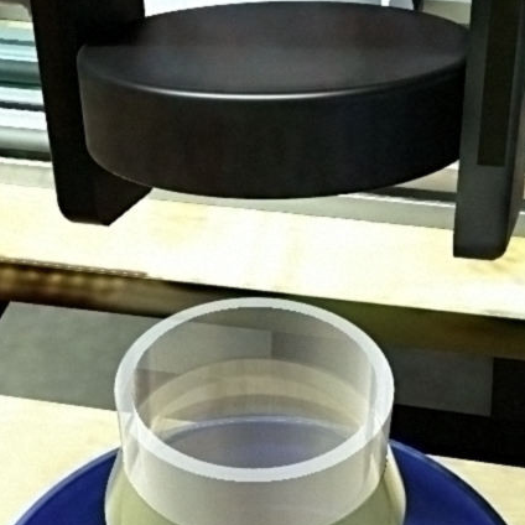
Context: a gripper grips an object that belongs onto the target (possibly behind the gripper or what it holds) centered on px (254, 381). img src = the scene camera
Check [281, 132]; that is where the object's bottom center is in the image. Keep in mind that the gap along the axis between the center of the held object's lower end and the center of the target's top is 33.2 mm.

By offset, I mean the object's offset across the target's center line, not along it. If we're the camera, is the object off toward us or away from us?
away from us
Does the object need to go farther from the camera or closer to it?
Closer to the camera, by 10.8 mm.
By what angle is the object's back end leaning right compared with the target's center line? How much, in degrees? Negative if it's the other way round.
-1.9
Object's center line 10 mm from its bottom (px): [279, 51]
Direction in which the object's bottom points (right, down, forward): [0.02, 0.83, 0.56]
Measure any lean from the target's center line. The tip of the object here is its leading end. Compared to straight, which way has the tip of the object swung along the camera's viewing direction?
Toward the camera
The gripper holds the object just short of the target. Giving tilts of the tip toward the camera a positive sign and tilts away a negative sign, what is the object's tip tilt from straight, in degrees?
+11.2°
